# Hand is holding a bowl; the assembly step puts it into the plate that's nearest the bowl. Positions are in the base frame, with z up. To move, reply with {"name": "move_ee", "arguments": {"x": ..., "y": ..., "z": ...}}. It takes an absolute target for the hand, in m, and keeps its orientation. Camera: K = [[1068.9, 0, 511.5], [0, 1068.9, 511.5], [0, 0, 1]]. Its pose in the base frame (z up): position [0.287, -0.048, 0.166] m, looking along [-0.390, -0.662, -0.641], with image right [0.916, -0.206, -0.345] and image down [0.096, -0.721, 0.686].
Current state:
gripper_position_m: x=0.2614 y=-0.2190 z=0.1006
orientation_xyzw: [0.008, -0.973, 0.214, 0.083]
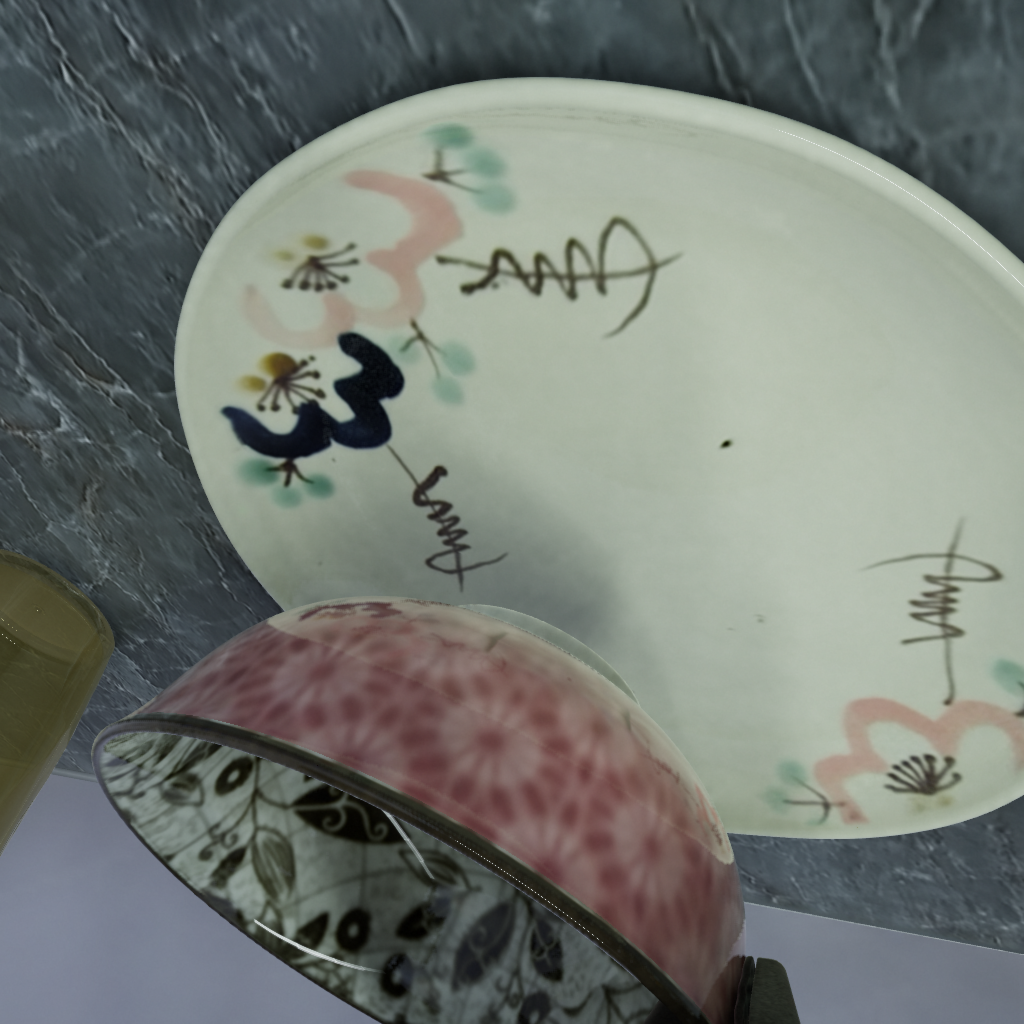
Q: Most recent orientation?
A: [0.008, -0.973, 0.214, 0.083]
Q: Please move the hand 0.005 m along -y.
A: {"name": "move_ee", "arguments": {"x": 0.2614, "y": -0.2240, "z": 0.1006}}
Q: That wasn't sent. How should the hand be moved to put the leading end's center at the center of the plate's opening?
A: {"name": "move_ee", "arguments": {"x": 0.2679, "y": -0.2132, "z": 0.0726}}
